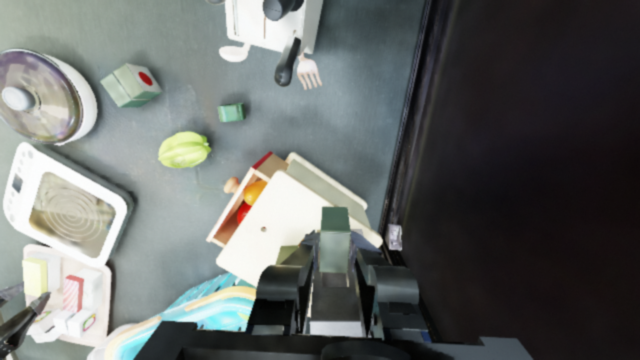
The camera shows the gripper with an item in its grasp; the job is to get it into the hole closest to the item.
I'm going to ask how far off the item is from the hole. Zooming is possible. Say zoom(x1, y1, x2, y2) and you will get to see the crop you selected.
zoom(260, 190, 400, 330)
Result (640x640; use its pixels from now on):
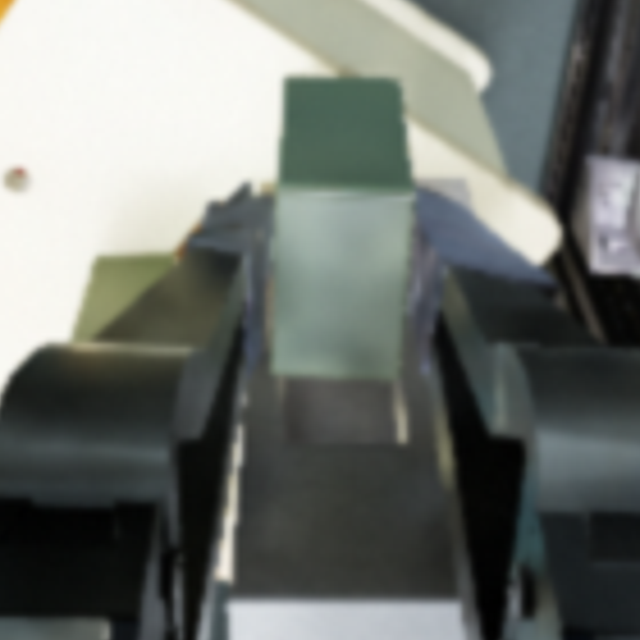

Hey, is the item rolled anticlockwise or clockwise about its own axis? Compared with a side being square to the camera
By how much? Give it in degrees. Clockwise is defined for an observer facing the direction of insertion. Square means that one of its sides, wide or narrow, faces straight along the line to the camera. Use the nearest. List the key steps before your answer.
Across its leading end, its midline runs from [275, 302] to [393, 308]
Square to the camera, that would run from [275, 301] to [393, 310]
So it's rolled about 2° anticlockwise
Answer: Anticlockwise, 2°

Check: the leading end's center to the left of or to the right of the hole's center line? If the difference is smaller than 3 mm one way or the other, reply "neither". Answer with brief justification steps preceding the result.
Leading end at [334, 305], hole at [339, 367]
Gap along the axis ≈ 19.0 mm
Pushed straight in, it lands at [336, 392]
Its miss has a component of 3.3 px to the left
Scale that way ≈ 5.33 px/mm
Offset = 3.3 / 5.33 = 0.6 mm
Answer: neither

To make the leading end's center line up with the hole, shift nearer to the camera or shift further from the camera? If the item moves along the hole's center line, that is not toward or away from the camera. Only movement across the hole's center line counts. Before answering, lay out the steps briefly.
Leading end at [334, 305], hole at [339, 367]
Gap along the axis ≈ 19.0 mm
Pushed straight in, it lands at [336, 392]
Its miss has a component of 25.2 px nearer to the camera
Scale that way ≈ 3.66 px/mm
Offset = 25.2 / 3.66 = 6.9 mm
Answer: Further
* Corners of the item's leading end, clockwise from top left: [280, 238], [388, 243], [400, 386], [270, 379]
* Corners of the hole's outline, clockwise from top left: [280, 305], [392, 304], [409, 442], [276, 443]
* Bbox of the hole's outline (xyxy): [276, 304, 409, 443]
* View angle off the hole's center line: 51°
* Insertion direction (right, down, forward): [0.03, 0.95, 0.31]
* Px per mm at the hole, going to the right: 5.2
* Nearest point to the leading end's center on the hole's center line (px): [337, 282]
